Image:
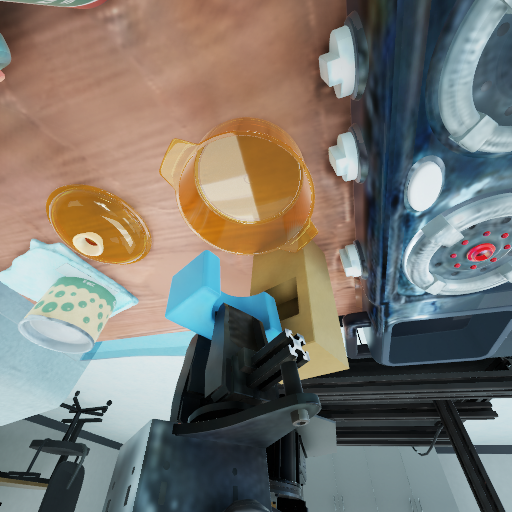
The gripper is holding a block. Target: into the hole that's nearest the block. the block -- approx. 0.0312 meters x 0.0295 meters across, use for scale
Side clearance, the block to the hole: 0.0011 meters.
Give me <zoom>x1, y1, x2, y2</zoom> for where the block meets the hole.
<zoom>140, 260, 320, 440</zoom>
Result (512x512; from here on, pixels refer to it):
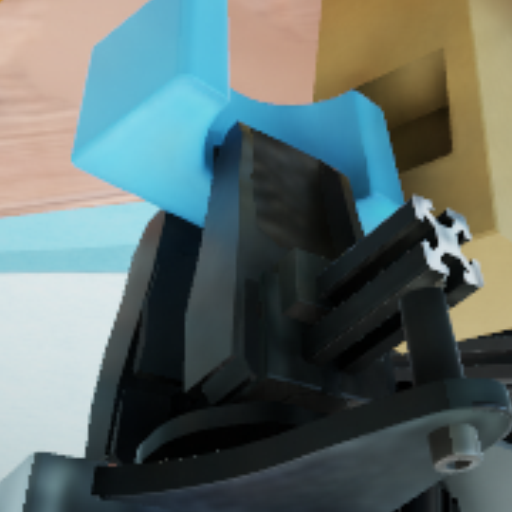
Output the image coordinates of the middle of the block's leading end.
[346, 191]
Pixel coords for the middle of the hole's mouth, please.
[391, 120]
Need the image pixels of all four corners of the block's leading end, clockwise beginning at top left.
[293, 170], [385, 111], [411, 217], [304, 277]
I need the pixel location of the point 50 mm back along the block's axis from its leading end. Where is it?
[187, 95]
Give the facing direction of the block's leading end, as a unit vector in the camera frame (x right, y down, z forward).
[0.64, 0.54, 0.55]
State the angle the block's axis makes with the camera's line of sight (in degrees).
46.2 degrees
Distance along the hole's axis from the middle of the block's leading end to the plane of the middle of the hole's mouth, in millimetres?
2 mm
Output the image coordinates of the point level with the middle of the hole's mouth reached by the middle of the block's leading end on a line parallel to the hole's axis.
[352, 195]
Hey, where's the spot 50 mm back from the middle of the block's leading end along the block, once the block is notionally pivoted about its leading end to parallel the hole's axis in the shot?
[190, 82]
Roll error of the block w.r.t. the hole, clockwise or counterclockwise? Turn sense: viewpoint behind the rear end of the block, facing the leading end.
Counterclockwise
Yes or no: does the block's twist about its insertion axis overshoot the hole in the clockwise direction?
No
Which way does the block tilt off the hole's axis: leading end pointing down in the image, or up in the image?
Up
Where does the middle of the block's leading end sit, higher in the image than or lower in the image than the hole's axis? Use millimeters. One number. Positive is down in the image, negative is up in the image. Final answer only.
20
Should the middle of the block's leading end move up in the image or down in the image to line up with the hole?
Up
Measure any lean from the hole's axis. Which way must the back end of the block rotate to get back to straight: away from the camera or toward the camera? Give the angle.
Away from the camera, 2.6°
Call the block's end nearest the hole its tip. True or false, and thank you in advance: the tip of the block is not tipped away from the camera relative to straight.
False
